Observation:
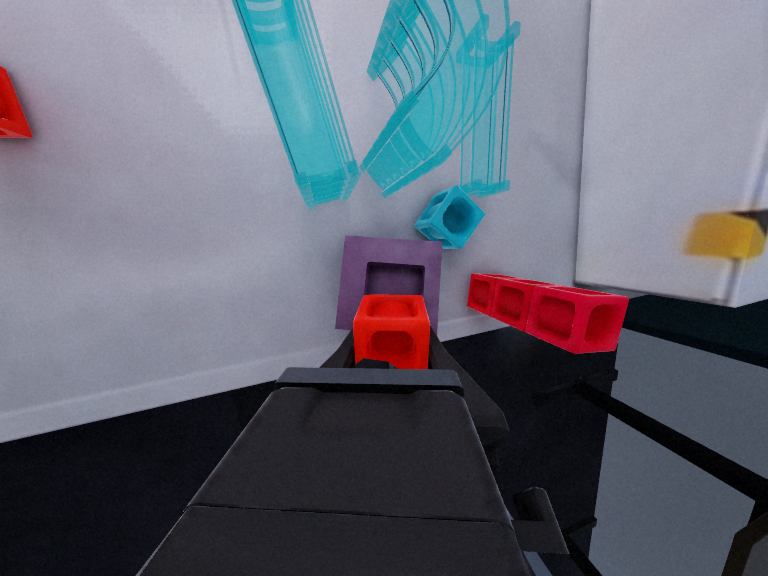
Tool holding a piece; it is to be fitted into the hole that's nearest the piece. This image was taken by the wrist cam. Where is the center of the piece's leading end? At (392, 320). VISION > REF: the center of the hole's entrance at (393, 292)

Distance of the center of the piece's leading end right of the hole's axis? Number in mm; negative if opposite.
-1

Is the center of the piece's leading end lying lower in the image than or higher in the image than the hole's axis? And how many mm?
lower, 23 mm

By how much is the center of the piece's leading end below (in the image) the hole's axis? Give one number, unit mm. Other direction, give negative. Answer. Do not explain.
+23

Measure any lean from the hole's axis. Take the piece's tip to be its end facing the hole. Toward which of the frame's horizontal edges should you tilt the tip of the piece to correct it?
Toward the bottom edge

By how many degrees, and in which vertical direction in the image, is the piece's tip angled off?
26° up

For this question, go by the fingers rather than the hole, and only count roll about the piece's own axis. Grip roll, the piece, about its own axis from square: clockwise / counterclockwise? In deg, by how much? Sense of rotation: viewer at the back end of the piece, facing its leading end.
clockwise, 1°

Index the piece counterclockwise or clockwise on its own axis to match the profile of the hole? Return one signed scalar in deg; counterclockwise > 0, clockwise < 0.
-4

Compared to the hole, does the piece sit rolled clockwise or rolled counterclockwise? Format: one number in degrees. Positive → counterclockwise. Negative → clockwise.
+4

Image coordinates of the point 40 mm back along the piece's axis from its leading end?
(391, 351)

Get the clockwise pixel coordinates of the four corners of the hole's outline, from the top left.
(367, 261), (425, 265), (421, 324), (361, 319)

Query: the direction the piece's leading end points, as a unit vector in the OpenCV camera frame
[0.06, -0.33, 0.94]

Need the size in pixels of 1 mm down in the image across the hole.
1.2

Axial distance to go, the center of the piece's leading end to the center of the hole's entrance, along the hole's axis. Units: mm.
Hard to tell from nearly end-on: probably 0 to 18 mm. A side view would help.

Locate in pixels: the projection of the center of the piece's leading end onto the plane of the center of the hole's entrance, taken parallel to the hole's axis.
(392, 320)

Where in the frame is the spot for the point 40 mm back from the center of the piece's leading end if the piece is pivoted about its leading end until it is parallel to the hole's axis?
(391, 322)
